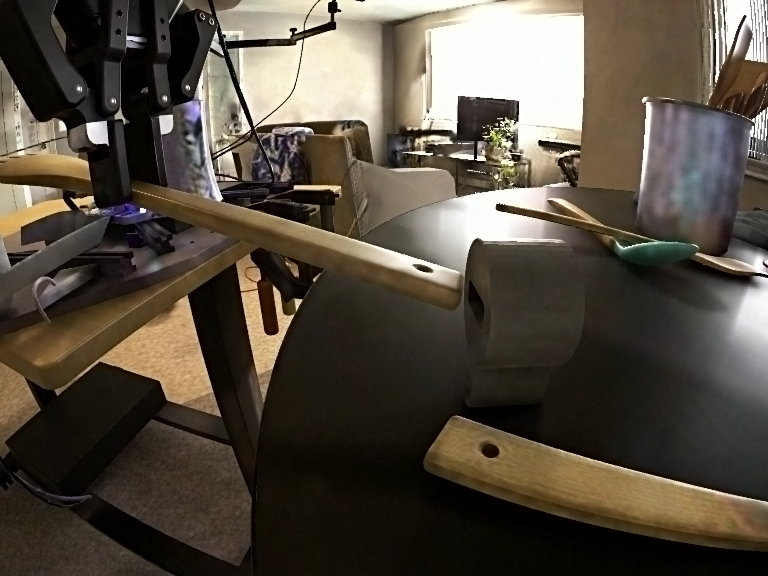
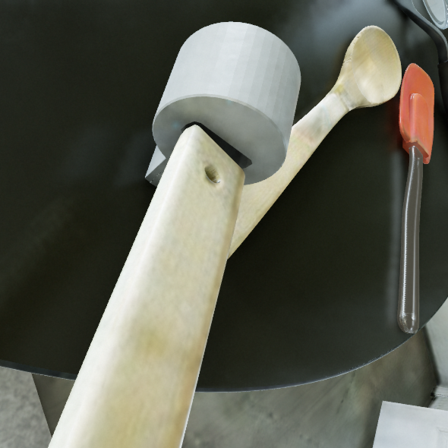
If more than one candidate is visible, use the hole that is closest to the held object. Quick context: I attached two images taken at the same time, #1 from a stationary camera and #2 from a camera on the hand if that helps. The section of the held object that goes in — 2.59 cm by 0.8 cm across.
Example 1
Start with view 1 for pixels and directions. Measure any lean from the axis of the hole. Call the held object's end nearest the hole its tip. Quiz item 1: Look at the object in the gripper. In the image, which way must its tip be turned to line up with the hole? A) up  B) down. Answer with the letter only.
A

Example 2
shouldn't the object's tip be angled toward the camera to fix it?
no

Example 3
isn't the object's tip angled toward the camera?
yes

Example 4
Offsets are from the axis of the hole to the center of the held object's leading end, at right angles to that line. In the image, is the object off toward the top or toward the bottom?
Top

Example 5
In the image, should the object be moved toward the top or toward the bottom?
Bottom

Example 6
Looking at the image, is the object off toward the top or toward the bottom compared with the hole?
It's off toward the top of the image.

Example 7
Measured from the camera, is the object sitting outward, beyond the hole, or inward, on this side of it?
Outward

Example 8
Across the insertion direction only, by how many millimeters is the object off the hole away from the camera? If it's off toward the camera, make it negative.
+0.8 mm

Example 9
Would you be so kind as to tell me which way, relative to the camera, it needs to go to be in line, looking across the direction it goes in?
Toward the camera
